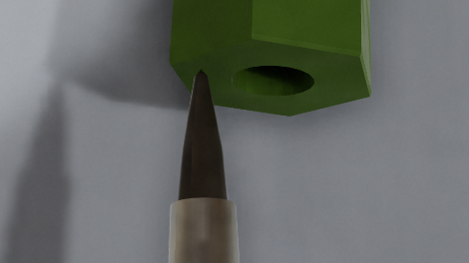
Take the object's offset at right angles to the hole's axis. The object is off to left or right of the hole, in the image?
Left
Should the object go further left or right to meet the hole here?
right
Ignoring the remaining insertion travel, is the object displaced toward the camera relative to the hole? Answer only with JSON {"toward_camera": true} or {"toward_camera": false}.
{"toward_camera": true}
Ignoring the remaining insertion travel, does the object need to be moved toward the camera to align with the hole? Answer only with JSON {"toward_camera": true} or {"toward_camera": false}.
{"toward_camera": false}
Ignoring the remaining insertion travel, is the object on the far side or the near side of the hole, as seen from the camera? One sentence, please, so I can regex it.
It is on the near side.
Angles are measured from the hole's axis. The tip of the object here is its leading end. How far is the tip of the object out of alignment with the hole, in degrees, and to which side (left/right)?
4 degrees, left
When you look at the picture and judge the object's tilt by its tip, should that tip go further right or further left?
The tip should go further right.
